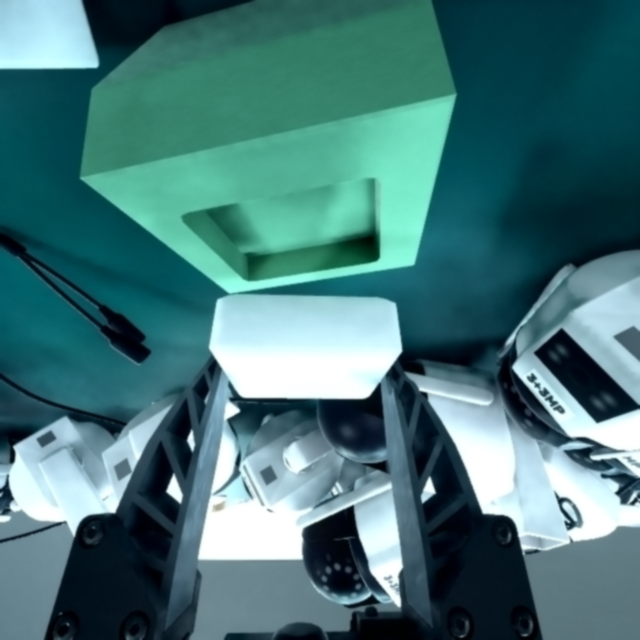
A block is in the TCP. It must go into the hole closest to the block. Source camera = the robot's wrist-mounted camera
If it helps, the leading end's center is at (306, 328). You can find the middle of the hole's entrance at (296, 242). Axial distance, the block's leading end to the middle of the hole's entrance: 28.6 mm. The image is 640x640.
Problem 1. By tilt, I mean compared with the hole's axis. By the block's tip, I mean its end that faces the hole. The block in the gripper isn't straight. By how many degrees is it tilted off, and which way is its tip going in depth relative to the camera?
11.6°, tip away from the camera
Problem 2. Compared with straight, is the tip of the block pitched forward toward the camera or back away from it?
The tip is pitched back away from the camera.
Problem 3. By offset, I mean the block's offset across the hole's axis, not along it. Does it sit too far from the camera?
Yes.
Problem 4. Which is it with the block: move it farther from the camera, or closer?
Move it closer to the camera, 15.3 mm.
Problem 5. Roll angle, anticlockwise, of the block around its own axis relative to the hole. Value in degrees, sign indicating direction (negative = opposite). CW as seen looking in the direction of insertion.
-13.6
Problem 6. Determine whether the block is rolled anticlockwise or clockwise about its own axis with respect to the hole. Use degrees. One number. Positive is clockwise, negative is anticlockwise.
+13.6
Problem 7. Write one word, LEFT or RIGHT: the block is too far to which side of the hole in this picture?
RIGHT
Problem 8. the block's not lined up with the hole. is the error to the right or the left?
to the right
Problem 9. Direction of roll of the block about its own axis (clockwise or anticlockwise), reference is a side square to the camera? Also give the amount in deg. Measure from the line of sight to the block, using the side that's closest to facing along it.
0.6° clockwise
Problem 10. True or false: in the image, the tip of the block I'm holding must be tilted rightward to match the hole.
False
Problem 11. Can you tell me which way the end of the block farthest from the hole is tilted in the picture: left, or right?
Left
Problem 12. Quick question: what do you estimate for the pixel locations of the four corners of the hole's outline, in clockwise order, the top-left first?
(175, 214), (380, 174), (379, 261), (246, 282)
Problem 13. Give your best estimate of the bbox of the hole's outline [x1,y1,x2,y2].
[175, 174, 380, 282]
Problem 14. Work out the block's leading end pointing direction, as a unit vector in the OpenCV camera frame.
[-0.01, -0.88, 0.47]
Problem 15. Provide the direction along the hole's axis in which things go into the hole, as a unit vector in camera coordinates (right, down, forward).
[-0.09, -0.96, 0.28]
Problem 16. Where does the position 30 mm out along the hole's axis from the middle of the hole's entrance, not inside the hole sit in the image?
(302, 321)
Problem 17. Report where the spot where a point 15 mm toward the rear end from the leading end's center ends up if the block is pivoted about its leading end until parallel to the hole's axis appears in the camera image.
(309, 367)
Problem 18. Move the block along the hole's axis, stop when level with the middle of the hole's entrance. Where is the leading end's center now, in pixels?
(301, 261)
